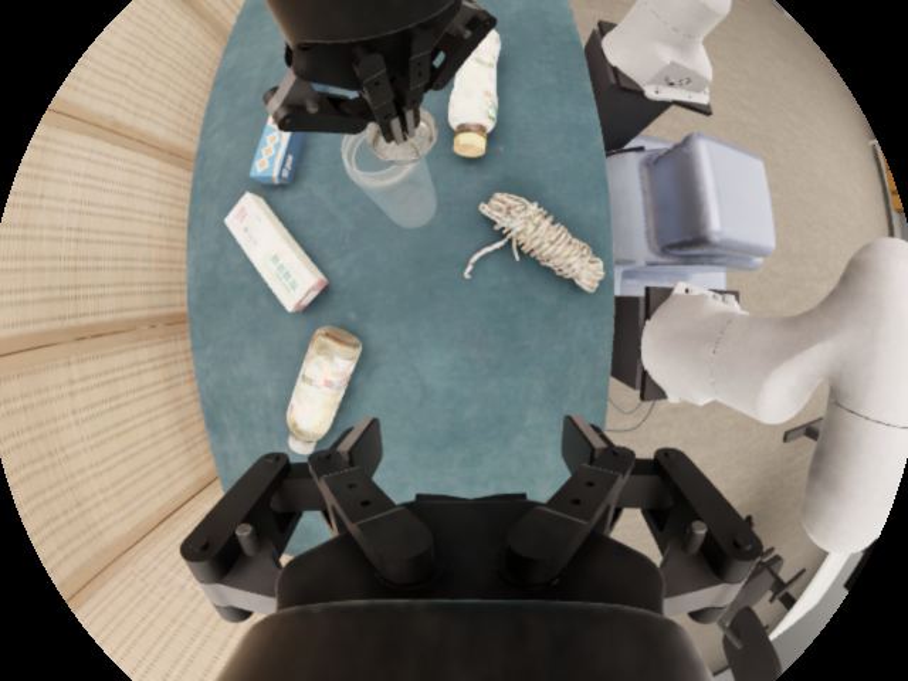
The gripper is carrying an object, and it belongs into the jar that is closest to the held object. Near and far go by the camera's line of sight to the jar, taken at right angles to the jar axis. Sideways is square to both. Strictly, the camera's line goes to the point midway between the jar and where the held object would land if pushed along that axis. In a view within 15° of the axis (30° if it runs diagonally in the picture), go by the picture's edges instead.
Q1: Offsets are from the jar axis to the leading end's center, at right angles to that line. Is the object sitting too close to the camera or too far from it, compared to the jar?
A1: Too close

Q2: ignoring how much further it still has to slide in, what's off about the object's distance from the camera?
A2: it's too close
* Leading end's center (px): [403, 141]
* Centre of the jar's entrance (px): [375, 142]
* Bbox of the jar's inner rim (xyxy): [343, 115, 408, 171]
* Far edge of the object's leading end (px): [393, 121]
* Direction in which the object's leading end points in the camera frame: [-0.06, -0.11, 0.99]
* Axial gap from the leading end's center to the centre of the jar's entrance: 3.9 mm
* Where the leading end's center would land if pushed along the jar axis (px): [404, 143]
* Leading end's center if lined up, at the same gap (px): [374, 140]
